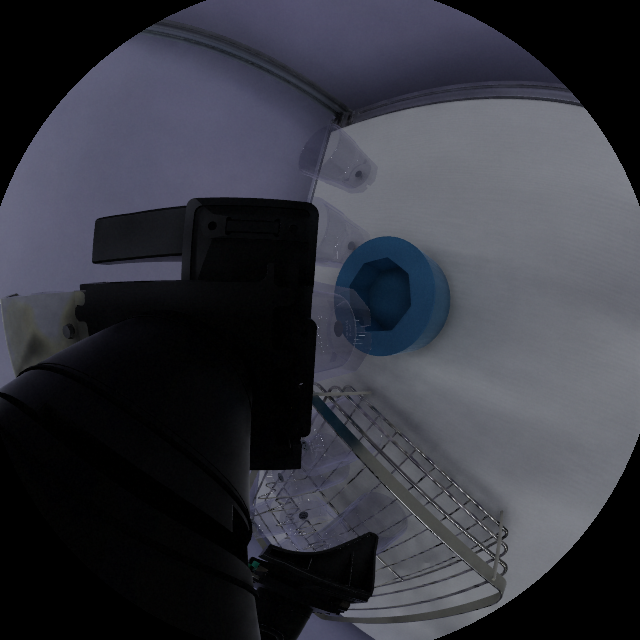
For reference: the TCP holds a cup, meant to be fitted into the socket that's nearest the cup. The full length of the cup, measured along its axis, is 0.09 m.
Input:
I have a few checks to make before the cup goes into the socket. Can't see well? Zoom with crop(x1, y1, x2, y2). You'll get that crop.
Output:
crop(240, 190, 510, 460)
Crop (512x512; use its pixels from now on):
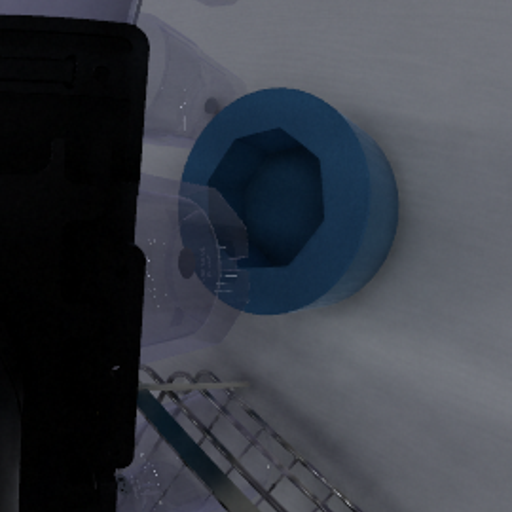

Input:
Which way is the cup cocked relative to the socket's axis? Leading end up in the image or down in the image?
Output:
up

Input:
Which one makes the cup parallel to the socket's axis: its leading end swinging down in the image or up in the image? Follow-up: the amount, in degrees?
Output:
4° down

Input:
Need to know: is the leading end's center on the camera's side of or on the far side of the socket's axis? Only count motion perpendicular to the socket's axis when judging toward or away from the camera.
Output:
camera's side

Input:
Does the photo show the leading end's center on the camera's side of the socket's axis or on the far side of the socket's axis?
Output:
camera's side

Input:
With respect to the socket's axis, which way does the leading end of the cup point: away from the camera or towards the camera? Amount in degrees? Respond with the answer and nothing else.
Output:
15° towards

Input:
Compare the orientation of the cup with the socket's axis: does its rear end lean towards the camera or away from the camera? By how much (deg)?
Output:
15° away

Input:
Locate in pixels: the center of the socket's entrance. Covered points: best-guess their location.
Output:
x=260, y=198

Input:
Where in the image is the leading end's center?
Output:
x=201, y=266

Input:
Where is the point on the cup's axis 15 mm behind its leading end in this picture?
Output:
x=169, y=267

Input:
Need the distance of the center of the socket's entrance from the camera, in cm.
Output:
23.8 cm

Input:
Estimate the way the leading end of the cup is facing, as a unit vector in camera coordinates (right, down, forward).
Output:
[0.89, 0.00, 0.46]

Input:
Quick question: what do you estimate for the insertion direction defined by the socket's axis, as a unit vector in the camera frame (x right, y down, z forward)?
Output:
[0.73, 0.04, 0.68]

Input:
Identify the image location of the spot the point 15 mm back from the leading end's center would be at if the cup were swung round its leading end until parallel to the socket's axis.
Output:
x=175, y=266

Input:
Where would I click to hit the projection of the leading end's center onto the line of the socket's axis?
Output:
x=186, y=181

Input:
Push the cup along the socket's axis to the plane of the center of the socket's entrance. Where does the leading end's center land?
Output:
x=275, y=267
